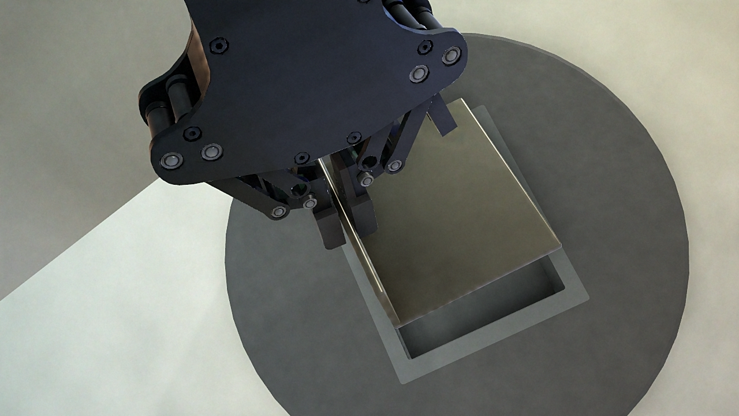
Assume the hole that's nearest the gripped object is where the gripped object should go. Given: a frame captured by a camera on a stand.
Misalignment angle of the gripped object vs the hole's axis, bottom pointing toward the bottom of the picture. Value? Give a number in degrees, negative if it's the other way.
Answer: 12

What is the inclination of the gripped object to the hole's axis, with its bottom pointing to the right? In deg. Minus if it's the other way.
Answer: 3

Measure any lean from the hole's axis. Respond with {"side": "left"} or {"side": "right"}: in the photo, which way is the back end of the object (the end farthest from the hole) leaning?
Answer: {"side": "left"}

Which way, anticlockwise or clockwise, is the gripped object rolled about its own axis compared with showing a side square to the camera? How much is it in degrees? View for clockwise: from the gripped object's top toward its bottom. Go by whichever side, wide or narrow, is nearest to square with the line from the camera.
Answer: 16 deg anticlockwise

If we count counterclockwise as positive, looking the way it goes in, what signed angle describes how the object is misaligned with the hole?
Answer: 2°

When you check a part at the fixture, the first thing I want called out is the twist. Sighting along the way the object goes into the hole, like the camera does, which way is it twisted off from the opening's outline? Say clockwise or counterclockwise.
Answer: counterclockwise

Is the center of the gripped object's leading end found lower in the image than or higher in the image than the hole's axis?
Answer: higher
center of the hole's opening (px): (444, 237)
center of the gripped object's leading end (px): (431, 205)
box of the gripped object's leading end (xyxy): [319, 100, 562, 330]
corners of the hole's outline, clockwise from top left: (334, 191), (477, 124), (566, 288), (408, 360)
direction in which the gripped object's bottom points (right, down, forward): [0.19, 0.44, 0.88]
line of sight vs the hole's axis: 11 deg

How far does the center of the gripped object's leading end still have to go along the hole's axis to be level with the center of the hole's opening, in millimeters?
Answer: Can't tell exactly from nearly end-on: roughly 17 to 45 mm. A look from the side would settle it.
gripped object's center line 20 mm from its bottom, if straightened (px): (430, 192)
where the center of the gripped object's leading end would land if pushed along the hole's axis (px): (433, 220)
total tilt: 13 deg
